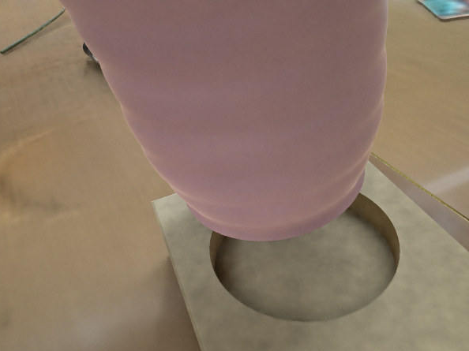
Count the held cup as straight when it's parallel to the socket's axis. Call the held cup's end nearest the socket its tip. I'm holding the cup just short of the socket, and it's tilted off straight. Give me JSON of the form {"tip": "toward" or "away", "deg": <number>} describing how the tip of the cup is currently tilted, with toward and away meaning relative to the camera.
{"tip": "away", "deg": 3}
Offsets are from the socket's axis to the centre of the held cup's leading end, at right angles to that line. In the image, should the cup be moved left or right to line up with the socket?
Right
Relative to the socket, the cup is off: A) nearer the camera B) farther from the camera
B
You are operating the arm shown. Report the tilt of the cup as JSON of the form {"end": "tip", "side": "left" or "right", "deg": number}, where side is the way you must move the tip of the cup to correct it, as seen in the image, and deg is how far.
{"end": "tip", "side": "left", "deg": 4}
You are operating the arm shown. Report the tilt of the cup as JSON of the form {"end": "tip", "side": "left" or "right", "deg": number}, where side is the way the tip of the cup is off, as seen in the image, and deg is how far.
{"end": "tip", "side": "right", "deg": 4}
